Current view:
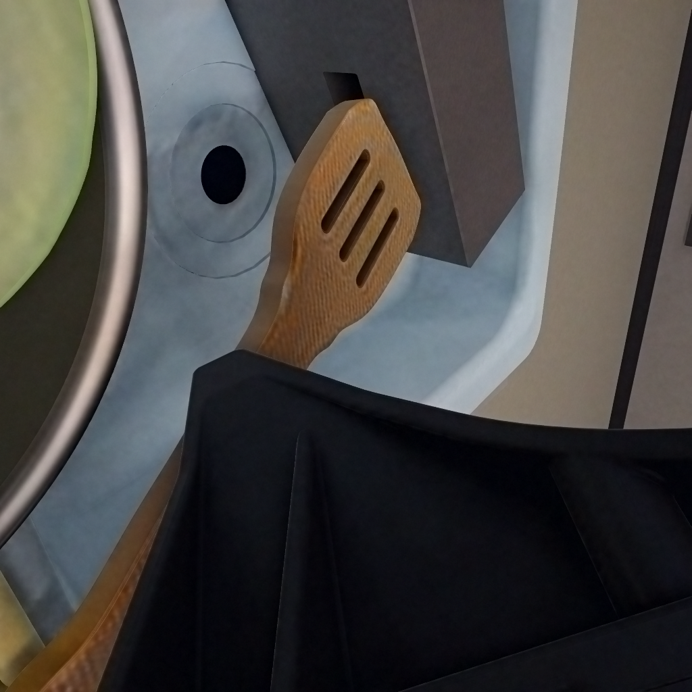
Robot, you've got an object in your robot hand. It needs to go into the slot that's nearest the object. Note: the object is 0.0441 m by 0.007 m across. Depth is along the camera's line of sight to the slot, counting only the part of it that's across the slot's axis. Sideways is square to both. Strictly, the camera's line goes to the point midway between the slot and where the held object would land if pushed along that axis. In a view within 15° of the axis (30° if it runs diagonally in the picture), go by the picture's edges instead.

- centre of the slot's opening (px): (364, 147)
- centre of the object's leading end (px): (390, 153)
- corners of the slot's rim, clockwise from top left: (322, 71), (356, 73), (400, 212), (370, 206)
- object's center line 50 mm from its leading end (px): (306, 301)
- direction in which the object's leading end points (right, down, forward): [0.42, -0.82, 0.39]
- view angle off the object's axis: 50°
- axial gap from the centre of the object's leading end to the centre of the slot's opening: 13 mm
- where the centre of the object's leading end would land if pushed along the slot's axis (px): (415, 124)
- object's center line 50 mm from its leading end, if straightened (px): (278, 284)
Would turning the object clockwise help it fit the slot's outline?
Yes.
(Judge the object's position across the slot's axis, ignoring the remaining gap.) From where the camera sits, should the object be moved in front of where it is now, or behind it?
behind
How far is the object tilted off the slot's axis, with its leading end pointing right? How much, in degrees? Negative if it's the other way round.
-9
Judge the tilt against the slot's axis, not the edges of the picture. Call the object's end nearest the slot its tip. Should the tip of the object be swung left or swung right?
It should be swung right.
